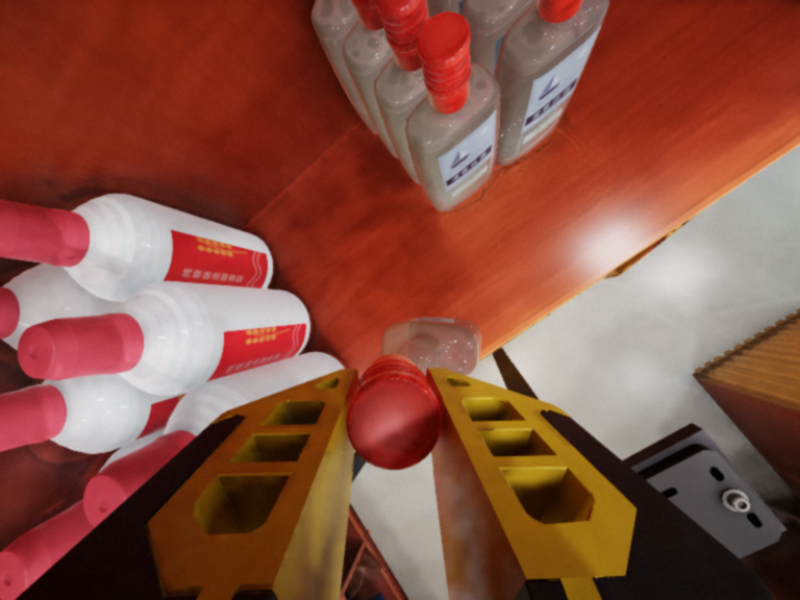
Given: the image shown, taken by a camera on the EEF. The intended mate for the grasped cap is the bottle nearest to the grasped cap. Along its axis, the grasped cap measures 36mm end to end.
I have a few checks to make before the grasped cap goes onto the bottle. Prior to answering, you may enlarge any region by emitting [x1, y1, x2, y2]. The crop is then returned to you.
[290, 250, 490, 450]
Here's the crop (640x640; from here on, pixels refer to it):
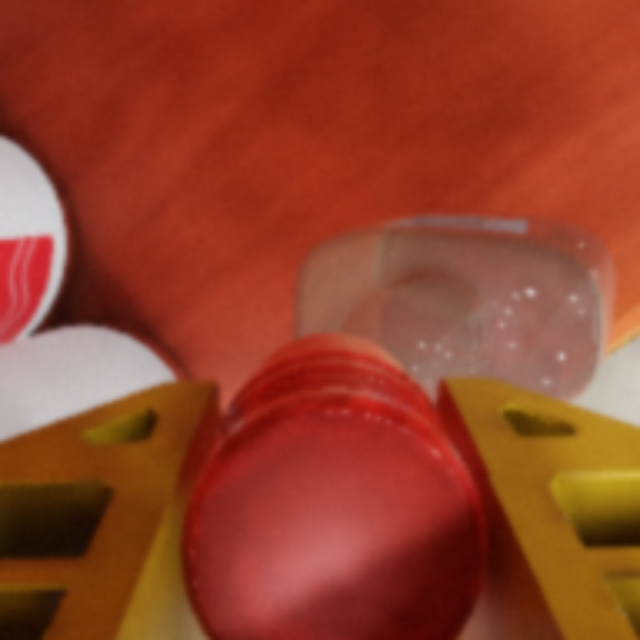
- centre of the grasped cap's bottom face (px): [329, 427]
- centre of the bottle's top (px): [397, 358]
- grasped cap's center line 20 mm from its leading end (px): [331, 483]
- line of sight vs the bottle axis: 15°
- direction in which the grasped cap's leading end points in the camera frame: [-0.03, 0.03, 1.00]
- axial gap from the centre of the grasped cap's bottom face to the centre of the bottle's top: 30.9 mm
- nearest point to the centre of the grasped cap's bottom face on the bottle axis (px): [344, 410]
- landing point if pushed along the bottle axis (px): [386, 372]

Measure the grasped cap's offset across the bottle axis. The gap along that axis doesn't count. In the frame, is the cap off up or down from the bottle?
down

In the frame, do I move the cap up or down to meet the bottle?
up

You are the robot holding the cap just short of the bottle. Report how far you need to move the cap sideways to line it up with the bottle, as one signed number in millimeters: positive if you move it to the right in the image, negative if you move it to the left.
+1.6 mm

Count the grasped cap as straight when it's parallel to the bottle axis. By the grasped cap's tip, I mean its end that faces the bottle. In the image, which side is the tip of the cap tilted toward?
Left

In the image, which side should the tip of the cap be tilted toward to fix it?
Right
